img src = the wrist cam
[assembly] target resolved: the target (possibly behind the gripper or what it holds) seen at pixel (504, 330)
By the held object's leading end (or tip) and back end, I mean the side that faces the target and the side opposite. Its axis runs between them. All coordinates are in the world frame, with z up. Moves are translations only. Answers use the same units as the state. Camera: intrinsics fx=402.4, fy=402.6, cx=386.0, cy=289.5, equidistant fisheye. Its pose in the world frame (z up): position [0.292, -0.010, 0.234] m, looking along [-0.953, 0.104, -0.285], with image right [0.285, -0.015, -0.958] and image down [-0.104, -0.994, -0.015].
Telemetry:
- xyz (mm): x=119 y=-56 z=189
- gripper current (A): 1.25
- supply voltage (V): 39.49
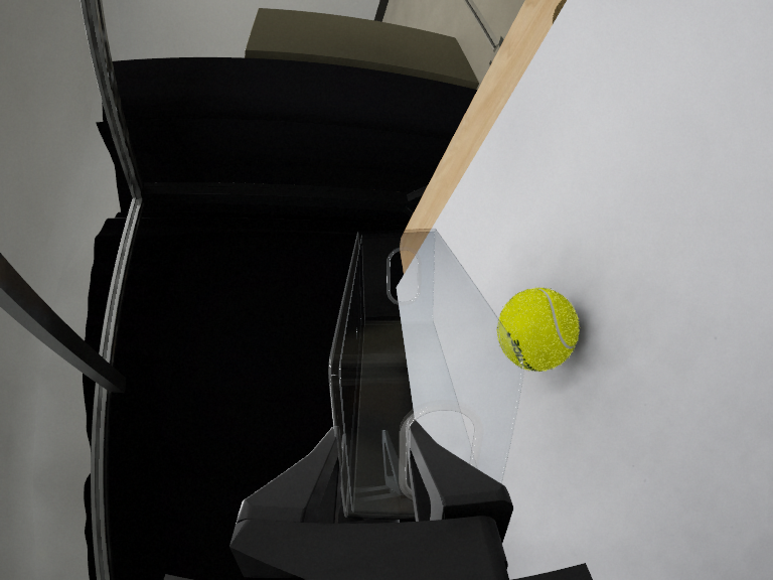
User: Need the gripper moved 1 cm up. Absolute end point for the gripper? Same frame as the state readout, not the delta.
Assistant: x=119 y=-56 z=199
